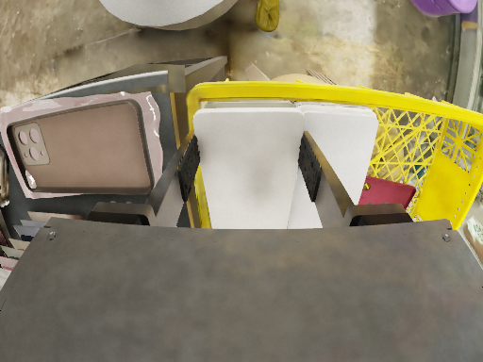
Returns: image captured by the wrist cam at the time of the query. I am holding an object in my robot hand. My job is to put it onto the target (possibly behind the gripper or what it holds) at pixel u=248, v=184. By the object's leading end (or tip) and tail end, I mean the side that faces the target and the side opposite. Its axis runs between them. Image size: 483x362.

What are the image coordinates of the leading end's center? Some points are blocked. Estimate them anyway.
[249, 193]
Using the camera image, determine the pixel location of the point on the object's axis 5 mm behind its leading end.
[249, 197]
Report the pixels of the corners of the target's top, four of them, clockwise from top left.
[202, 102], [295, 102], [281, 240], [215, 241]
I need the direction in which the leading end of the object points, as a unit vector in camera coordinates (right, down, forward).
[0.02, -0.68, 0.73]
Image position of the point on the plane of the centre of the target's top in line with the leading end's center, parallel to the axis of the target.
[248, 182]
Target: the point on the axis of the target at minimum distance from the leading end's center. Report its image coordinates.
[249, 194]
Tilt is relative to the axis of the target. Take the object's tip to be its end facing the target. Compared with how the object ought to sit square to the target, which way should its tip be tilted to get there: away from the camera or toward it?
Away from the camera
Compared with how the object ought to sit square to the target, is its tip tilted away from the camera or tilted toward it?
Toward it
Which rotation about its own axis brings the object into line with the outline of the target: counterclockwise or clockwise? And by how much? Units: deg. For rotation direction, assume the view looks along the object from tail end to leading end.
Clockwise, 0.8°
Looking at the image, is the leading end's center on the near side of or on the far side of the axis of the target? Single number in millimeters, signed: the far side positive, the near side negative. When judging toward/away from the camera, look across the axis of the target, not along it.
-2
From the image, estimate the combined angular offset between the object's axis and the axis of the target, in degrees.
11.4°
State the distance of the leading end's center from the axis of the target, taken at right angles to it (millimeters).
2 mm
